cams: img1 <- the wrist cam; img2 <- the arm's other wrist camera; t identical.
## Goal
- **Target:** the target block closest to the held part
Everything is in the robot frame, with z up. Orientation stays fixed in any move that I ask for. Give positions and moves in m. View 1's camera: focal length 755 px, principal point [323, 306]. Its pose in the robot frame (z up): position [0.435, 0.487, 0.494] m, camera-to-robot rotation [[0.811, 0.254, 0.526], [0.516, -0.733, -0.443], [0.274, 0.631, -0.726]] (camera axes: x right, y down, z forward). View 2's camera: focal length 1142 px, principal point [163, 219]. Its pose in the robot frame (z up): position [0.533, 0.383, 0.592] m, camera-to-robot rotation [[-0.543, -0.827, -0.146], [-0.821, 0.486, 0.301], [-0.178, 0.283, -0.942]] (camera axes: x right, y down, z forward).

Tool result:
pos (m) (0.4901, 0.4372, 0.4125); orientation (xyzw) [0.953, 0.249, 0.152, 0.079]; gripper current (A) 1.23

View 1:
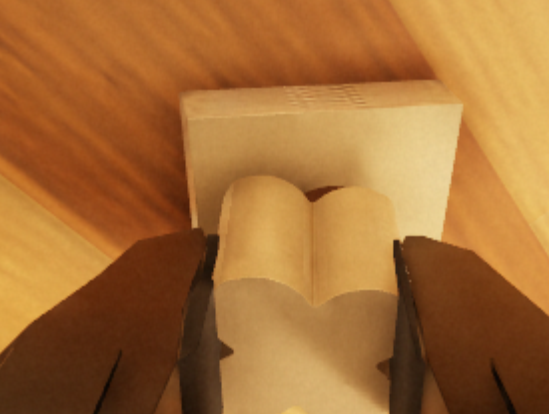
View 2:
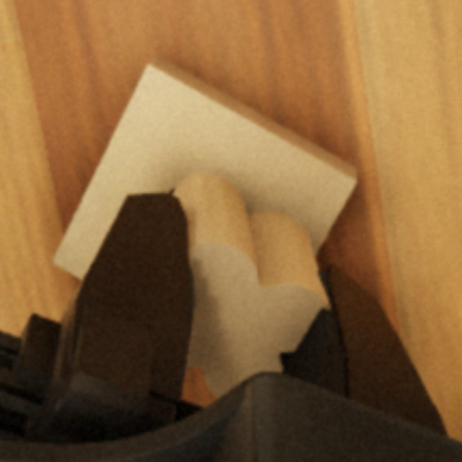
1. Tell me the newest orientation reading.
[0.953, 0.249, 0.152, 0.079]
